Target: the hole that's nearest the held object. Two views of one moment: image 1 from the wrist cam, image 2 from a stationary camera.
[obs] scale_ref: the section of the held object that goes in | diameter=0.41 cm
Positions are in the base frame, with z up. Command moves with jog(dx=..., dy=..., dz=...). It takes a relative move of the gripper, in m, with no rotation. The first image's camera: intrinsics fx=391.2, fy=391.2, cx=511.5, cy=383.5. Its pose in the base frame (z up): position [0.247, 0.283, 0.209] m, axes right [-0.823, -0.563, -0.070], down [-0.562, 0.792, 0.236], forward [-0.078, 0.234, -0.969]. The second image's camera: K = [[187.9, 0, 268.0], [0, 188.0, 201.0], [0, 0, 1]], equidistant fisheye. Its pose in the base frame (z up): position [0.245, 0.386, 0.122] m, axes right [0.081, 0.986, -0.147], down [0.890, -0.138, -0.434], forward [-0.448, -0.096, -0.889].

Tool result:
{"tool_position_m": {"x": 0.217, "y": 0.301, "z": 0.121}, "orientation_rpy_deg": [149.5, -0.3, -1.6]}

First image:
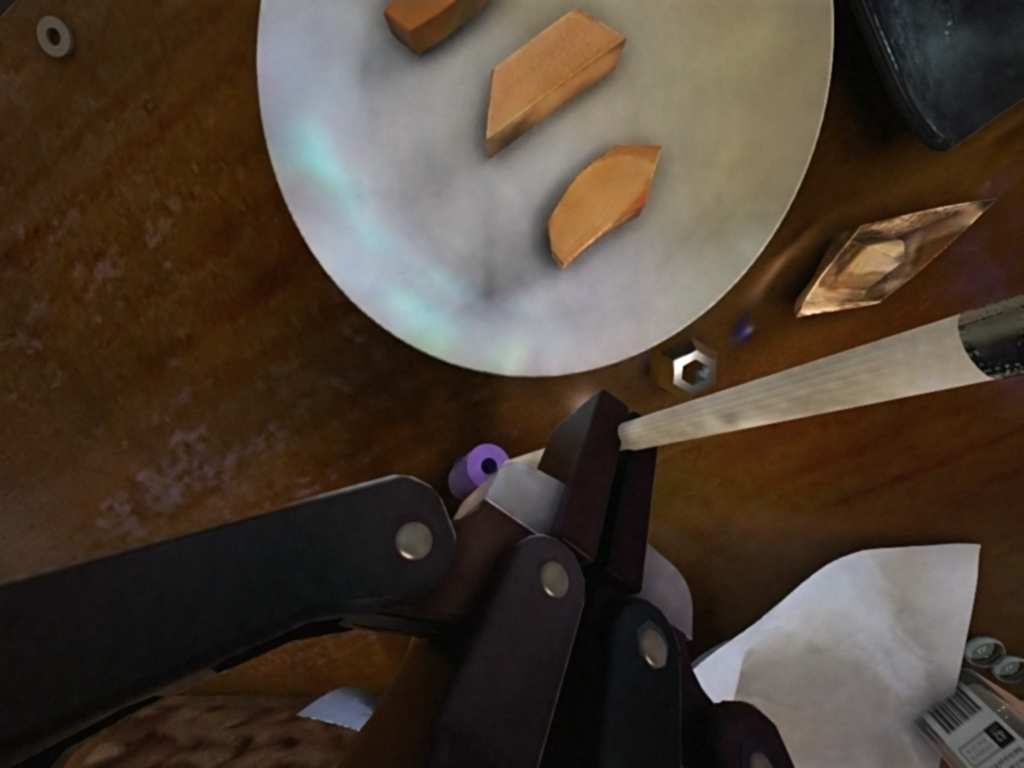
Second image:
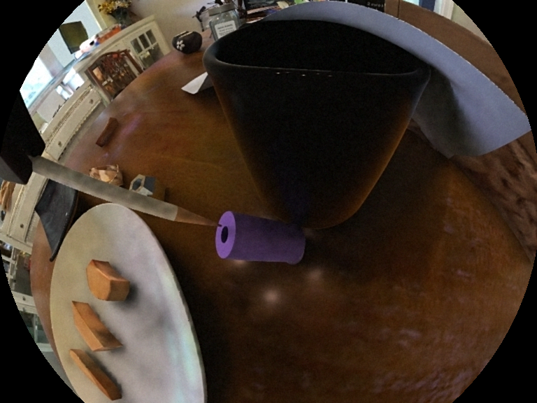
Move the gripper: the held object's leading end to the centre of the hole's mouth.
jog(dx=0.003, dy=0.001, dz=-0.002)
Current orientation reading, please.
[149.5, -0.3, -1.6]
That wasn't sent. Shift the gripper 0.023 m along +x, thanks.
jog(dx=0.023, dy=0.000, dz=0.000)
